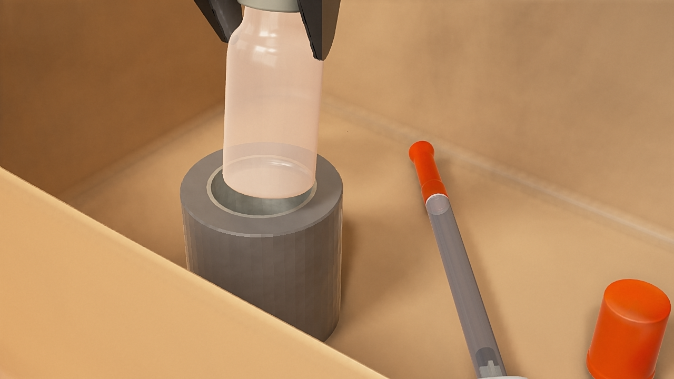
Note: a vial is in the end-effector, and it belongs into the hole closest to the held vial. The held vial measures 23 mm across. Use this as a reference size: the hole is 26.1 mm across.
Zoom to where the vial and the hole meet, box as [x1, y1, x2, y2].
[140, 0, 460, 320]
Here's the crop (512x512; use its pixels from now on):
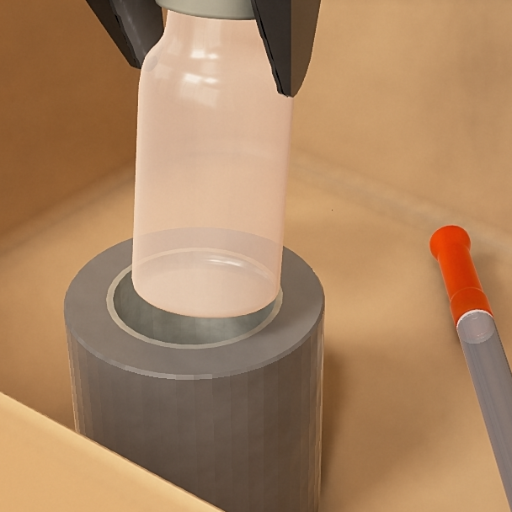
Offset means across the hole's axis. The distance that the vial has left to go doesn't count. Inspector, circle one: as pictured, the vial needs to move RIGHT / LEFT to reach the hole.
Left
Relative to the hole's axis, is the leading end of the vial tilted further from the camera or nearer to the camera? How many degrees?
nearer, 12.2°
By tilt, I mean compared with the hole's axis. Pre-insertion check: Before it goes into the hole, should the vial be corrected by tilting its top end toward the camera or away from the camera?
Its top end should be tilted 12.2° toward the camera.
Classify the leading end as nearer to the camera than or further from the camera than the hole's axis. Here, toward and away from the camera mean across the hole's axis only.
nearer
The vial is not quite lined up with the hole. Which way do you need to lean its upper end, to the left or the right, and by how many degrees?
To the left, 4.7°
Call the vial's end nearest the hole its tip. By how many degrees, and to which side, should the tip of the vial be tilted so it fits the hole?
4.7° to the right
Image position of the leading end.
(205, 292)
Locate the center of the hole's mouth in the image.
(194, 295)
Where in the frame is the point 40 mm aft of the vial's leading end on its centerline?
(219, 41)
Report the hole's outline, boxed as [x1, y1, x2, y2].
[113, 251, 275, 344]
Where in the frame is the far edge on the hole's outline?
(193, 251)
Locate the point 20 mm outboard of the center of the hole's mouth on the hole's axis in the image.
(191, 189)
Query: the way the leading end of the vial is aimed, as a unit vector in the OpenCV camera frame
[-0.08, 0.92, 0.39]
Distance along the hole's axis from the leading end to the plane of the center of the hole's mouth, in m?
0.004 m
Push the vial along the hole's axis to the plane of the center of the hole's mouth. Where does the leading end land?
(206, 312)
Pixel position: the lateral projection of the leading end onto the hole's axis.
(194, 275)
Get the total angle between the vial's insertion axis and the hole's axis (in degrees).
13.1°
